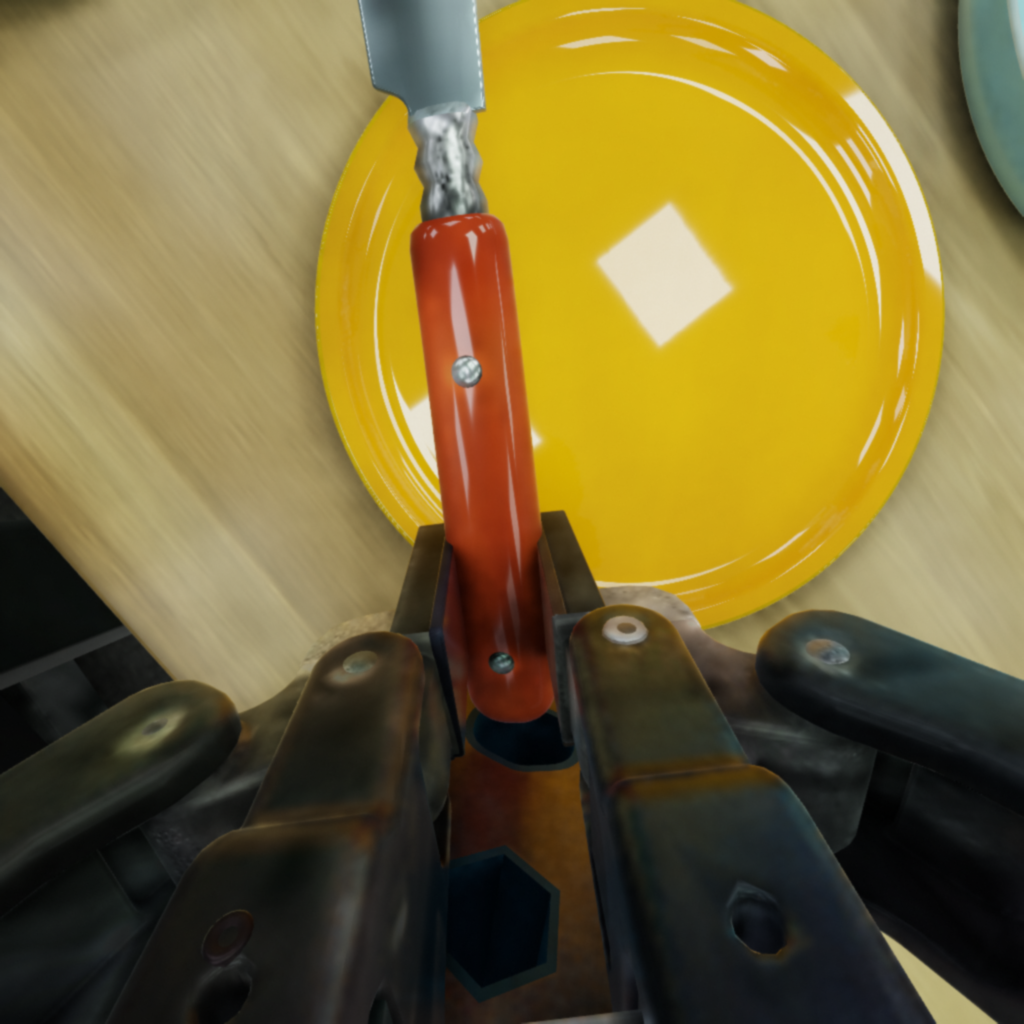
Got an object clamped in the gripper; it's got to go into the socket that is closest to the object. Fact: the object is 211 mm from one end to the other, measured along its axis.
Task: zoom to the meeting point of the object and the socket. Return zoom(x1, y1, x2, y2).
zoom(290, 450, 710, 870)
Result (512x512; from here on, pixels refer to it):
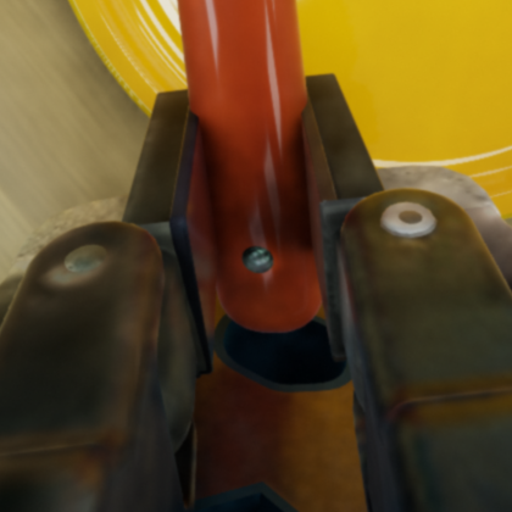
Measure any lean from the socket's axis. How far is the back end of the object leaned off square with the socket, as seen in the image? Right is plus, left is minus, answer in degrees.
-13°
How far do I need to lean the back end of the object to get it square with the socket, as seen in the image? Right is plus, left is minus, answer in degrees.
13°
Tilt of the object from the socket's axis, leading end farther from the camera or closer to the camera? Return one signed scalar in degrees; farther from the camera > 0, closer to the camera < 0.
4
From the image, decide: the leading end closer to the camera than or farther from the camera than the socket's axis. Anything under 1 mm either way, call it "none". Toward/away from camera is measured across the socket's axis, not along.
farther
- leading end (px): [275, 322]
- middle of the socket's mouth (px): [285, 344]
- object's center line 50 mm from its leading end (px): [238, 26]
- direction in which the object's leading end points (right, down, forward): [0.10, 0.94, 0.32]
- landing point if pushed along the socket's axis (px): [273, 333]
